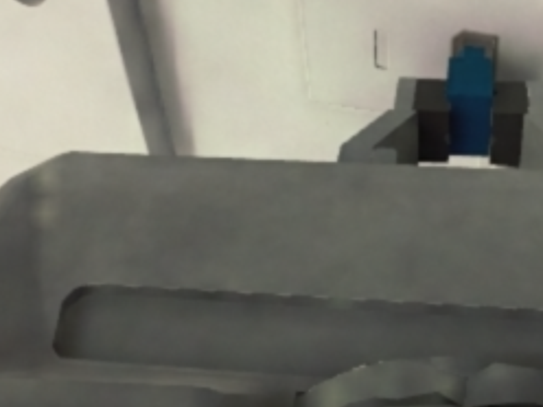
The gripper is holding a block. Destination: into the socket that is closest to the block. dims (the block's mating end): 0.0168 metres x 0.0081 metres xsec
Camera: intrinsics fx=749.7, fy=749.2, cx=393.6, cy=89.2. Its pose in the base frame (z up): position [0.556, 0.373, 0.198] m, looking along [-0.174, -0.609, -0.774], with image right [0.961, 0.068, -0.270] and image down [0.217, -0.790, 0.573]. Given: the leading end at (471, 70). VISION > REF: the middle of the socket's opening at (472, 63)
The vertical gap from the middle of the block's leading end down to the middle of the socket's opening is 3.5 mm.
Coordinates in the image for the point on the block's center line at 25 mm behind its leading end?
(469, 124)
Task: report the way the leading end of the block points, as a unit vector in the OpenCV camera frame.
[0.10, -0.59, 0.80]
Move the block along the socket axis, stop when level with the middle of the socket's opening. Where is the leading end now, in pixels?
(473, 64)
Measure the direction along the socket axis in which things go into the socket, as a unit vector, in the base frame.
[0.00, 0.00, -1.00]
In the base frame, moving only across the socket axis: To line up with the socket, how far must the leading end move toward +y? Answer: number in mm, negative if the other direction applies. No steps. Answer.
+0.1
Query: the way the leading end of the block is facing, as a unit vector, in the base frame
[-0.17, -0.02, -0.99]
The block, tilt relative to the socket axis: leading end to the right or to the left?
Left
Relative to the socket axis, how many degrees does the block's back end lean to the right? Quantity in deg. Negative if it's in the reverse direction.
+9.6
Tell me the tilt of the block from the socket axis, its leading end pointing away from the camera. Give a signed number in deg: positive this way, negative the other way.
+2.3
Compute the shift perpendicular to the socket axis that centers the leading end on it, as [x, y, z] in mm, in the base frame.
[-0.2, 0.1, 0.0]
